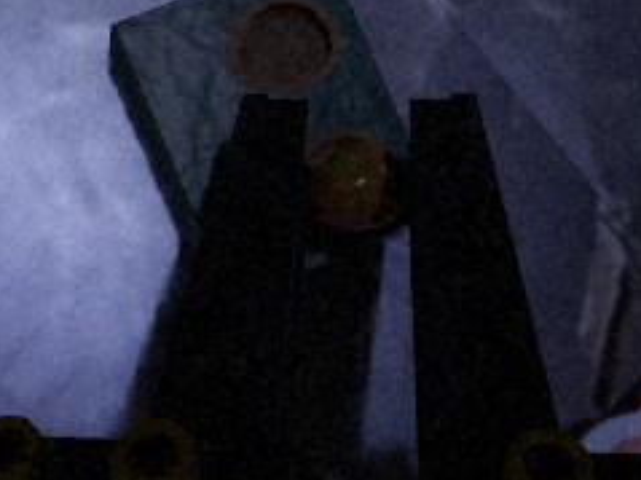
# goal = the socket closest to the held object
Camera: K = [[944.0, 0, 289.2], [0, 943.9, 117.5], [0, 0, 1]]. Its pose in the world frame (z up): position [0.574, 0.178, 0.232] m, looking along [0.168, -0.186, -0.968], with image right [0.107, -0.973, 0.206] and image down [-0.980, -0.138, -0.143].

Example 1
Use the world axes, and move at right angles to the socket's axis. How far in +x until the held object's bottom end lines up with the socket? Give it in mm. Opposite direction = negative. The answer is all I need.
+4.8
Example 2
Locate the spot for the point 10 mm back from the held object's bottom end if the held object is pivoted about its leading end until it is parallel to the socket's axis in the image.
[370, 187]
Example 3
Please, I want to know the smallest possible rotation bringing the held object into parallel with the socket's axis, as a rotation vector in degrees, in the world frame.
[3, -13, 0]
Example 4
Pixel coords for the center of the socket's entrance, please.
[343, 180]
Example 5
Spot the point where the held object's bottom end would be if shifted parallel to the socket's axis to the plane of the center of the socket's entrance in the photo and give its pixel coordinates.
[323, 199]
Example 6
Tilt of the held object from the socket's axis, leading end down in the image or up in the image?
down
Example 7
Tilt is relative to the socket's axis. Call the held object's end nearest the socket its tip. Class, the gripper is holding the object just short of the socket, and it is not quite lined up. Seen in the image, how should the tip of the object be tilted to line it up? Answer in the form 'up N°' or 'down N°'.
up 13°
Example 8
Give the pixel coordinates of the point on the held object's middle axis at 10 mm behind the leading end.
[368, 175]
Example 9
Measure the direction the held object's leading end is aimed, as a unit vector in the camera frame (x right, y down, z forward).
[-0.18, 0.36, 0.91]
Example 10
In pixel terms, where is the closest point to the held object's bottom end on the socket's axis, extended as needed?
[377, 169]
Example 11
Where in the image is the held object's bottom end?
[355, 191]
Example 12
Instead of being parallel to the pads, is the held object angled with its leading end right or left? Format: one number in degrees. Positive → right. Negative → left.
-15
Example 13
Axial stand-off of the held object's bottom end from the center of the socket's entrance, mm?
25.6 mm
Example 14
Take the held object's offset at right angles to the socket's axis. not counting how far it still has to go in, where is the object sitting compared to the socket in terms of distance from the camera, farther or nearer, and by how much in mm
nearer, 5.5 mm
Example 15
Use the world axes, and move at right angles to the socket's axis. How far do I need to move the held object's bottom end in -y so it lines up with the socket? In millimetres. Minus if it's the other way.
+4.0
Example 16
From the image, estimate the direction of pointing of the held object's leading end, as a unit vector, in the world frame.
[-0.22, -0.05, -0.97]
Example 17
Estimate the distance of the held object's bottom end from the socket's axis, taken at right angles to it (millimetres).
6.2 mm
